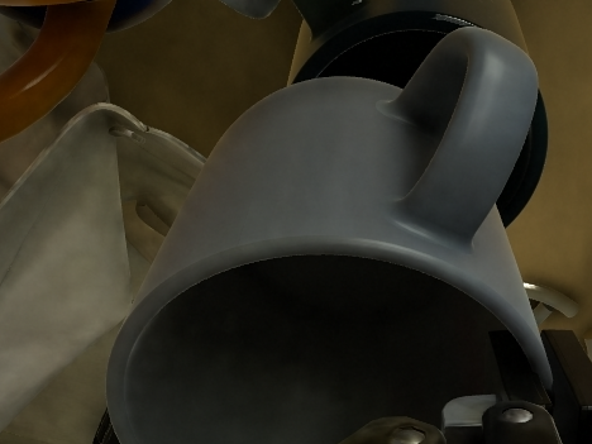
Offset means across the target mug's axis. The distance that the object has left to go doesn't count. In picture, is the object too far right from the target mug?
No
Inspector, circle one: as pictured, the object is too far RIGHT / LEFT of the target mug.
Left
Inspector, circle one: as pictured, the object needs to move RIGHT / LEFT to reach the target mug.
Right
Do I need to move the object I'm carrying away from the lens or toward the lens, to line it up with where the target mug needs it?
I need to move it away from the lens.
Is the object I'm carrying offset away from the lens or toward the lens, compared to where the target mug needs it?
It's offset toward the lens.
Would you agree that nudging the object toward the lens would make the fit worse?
Yes
